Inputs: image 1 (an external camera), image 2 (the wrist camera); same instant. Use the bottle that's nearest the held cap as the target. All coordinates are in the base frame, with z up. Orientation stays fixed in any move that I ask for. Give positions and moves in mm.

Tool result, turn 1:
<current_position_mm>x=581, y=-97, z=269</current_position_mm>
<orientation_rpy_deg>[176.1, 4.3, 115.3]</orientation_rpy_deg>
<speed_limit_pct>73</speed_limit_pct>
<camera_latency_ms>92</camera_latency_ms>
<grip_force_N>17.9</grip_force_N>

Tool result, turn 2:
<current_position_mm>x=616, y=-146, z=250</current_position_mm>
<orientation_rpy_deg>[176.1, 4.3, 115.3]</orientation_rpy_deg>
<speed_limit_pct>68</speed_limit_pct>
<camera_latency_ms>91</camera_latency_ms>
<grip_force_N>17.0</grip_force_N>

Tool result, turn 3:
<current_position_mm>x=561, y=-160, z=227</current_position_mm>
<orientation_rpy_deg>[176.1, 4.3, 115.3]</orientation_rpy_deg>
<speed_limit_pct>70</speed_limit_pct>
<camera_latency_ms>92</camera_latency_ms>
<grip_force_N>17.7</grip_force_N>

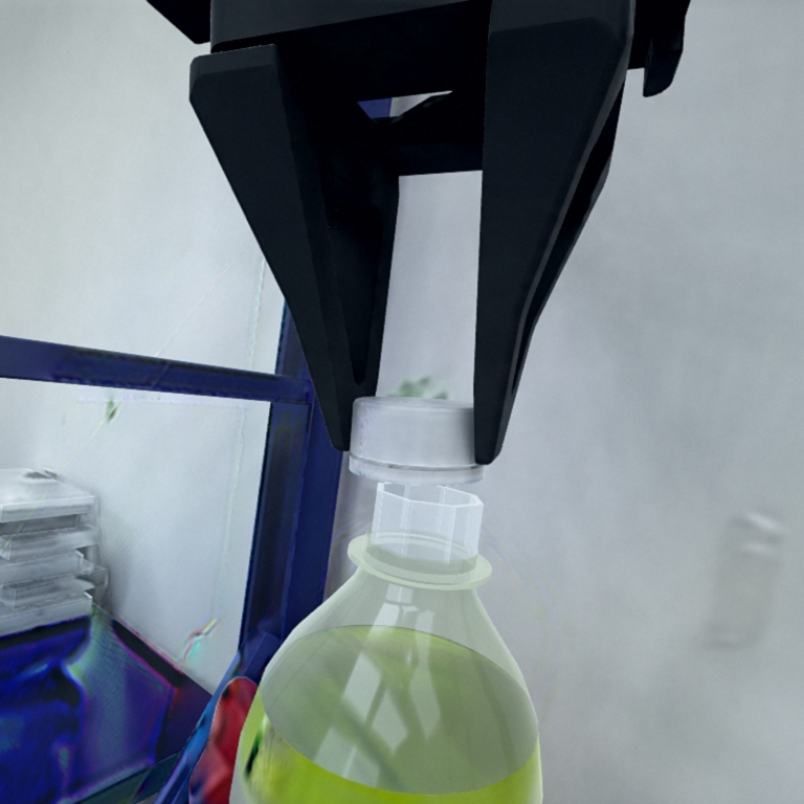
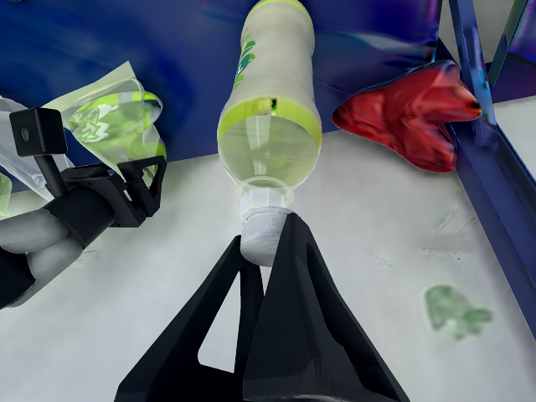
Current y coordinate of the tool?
-160 mm
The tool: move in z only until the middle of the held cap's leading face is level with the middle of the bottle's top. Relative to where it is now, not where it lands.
x=0, y=0, z=-4
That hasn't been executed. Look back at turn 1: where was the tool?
x=581, y=-97, z=269
